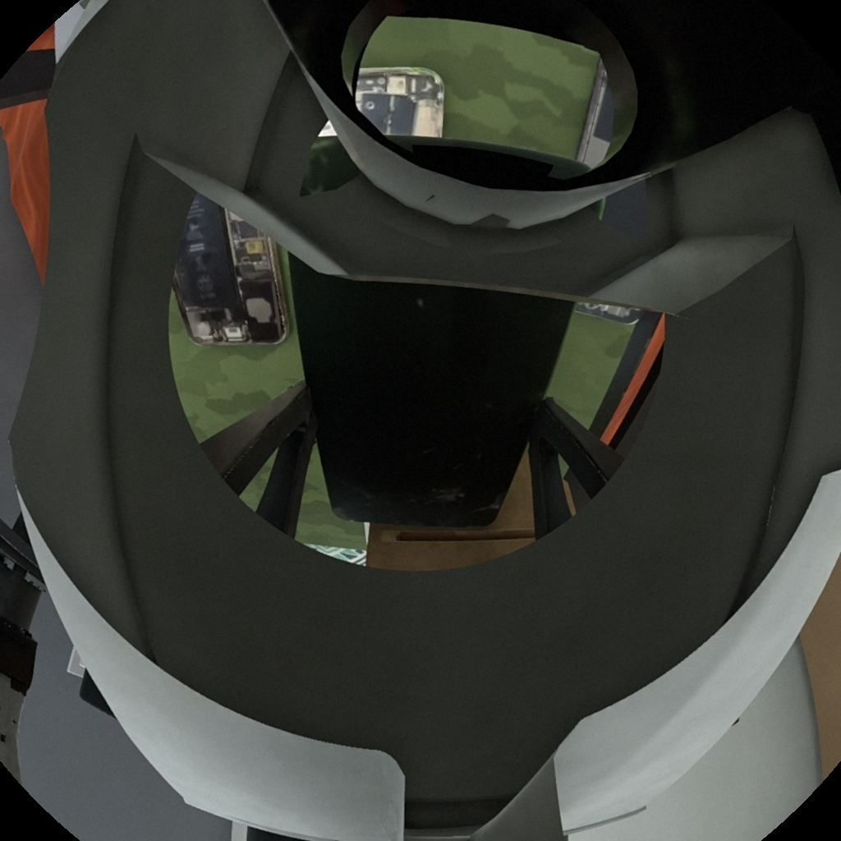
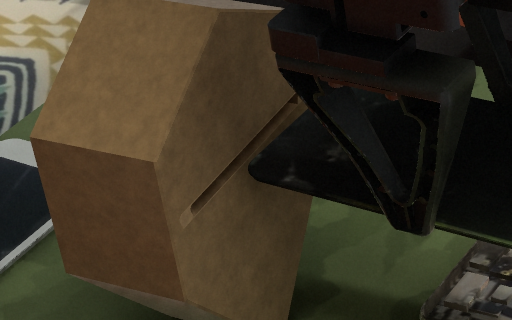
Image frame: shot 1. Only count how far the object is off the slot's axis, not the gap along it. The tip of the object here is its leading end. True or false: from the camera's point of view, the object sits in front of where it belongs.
False
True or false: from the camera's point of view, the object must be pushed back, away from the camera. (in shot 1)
False
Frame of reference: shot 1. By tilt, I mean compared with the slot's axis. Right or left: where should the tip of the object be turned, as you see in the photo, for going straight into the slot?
right
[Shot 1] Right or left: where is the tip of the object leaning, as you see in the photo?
left
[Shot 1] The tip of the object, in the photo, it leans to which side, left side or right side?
left
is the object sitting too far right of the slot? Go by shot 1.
no
